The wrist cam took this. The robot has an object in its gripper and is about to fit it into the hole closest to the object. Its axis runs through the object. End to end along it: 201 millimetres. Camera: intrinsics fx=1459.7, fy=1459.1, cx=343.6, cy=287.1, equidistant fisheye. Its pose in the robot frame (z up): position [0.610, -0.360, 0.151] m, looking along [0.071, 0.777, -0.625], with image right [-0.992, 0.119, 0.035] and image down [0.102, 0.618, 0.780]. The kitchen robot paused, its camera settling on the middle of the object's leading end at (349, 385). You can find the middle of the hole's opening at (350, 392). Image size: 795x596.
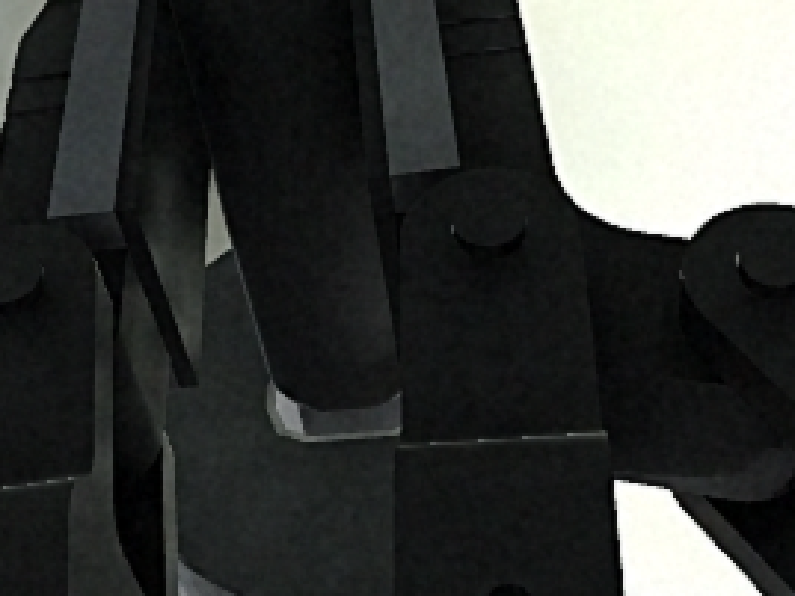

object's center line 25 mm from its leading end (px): (316, 233)
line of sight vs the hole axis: 35 degrees
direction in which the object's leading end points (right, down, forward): [0.14, 0.67, 0.73]
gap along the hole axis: 13.2 mm
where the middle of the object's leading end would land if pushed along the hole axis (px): (362, 446)
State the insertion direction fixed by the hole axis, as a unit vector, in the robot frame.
[0.00, 1.00, 0.00]
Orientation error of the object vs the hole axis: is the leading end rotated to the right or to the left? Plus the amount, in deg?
1 degree right
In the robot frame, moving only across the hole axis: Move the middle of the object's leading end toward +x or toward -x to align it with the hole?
+x
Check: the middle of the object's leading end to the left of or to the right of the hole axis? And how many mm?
0.1 mm right
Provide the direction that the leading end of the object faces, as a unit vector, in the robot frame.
[-0.02, 1.00, 0.07]
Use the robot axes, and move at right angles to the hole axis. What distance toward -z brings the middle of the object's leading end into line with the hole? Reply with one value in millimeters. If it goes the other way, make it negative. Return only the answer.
+8.2
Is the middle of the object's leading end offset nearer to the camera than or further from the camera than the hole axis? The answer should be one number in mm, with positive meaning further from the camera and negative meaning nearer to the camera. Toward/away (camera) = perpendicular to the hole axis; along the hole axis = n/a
-8.3
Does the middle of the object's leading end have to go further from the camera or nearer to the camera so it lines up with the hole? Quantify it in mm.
8.3 mm further
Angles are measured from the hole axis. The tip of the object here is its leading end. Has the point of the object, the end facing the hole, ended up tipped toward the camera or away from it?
Toward the camera
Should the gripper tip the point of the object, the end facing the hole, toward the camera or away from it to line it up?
Away from it
